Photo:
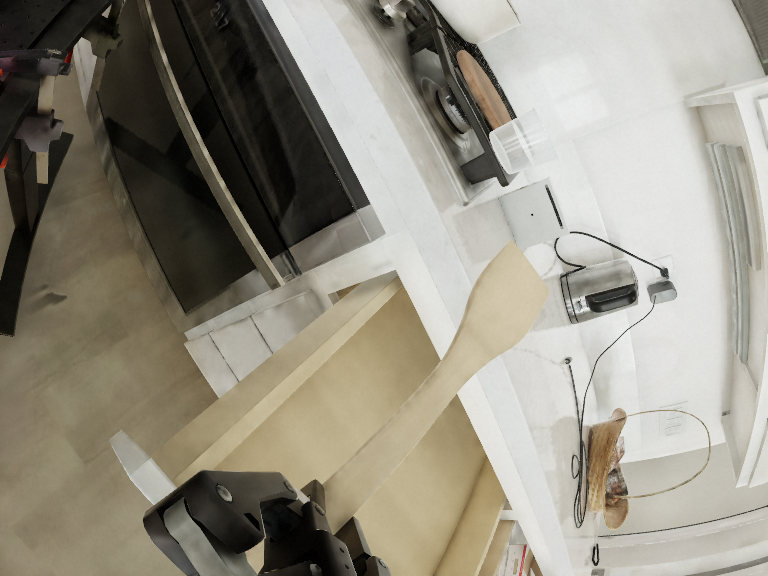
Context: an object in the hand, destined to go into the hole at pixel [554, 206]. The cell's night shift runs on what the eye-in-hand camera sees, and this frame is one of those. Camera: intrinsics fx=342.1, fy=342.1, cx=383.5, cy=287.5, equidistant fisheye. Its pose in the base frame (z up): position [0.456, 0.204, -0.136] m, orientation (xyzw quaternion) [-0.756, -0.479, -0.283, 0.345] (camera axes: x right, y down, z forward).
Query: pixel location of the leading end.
(531, 265)

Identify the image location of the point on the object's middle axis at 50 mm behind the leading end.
(508, 299)

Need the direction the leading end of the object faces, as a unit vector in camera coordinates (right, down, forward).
[0.65, -0.56, 0.51]

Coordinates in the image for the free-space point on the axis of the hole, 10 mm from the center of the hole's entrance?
(554, 207)

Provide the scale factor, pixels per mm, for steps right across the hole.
0.7

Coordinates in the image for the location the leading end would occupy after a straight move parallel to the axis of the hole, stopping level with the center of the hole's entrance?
(548, 217)

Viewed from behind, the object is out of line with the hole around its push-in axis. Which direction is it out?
Counterclockwise

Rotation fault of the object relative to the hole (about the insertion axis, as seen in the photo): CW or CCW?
CCW

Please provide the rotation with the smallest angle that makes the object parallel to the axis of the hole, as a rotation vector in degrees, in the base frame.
[-19, -1, -9]

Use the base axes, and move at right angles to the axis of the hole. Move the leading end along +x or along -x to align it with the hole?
-x

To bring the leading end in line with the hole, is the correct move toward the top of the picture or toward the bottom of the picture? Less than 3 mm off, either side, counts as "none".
up

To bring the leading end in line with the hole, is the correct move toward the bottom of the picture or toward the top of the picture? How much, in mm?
up, 17.2 mm

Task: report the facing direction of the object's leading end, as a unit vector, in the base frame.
[-0.22, 0.92, 0.32]

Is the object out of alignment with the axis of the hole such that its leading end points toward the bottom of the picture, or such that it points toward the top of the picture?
up

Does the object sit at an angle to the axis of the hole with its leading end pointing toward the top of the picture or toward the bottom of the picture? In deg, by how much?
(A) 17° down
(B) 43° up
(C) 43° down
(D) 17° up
D

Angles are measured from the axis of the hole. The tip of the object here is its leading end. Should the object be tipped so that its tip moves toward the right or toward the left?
Its tip should move toward the left.

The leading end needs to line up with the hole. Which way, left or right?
right

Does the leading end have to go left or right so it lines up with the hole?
right
